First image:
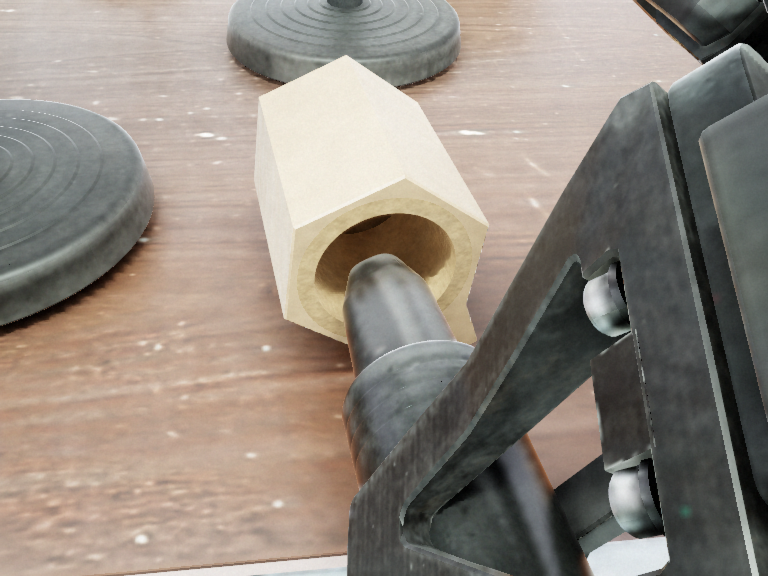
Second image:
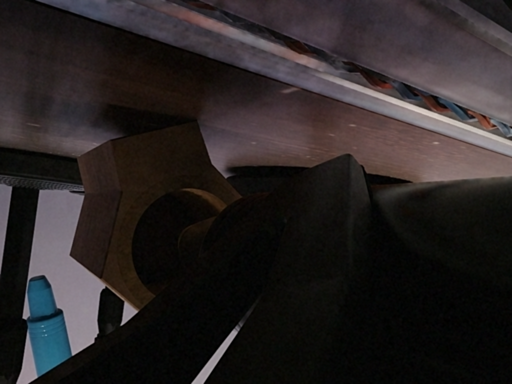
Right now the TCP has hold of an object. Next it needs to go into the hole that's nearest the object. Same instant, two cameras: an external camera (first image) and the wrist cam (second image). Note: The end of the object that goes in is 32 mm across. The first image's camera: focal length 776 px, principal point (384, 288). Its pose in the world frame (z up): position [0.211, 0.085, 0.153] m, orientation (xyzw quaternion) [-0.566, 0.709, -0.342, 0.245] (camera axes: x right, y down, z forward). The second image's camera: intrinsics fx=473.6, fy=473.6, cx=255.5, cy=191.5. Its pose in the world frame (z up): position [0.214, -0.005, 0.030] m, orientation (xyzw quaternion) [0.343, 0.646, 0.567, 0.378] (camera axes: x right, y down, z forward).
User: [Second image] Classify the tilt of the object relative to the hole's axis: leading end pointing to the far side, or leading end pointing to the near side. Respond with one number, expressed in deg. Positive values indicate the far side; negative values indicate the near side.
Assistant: 0
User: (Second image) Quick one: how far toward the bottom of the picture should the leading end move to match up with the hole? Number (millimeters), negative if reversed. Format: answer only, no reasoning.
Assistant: -0.5
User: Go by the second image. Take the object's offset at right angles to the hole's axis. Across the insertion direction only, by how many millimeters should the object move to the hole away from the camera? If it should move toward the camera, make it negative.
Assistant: -2.6 mm
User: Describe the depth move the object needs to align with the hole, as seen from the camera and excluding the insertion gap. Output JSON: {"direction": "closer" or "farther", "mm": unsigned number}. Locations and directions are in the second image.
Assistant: {"direction": "closer", "mm": 2.6}
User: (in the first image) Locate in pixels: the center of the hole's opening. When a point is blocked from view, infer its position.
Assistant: (386, 273)
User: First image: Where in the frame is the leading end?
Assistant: (379, 280)
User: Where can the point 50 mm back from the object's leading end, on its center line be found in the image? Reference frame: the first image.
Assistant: (441, 454)
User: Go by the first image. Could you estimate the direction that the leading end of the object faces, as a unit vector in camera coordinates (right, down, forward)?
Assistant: [-0.23, -0.65, 0.73]
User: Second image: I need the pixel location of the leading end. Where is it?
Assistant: (200, 250)
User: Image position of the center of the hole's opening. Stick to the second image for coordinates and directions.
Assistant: (189, 246)
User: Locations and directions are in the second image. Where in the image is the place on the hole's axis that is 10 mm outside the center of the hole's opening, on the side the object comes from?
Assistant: (202, 249)
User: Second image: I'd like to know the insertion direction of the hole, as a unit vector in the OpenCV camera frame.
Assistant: [-0.48, 0.01, 0.88]
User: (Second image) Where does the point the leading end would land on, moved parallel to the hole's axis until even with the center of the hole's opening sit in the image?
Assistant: (196, 249)
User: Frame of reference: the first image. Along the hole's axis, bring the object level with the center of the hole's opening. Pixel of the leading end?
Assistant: (376, 272)
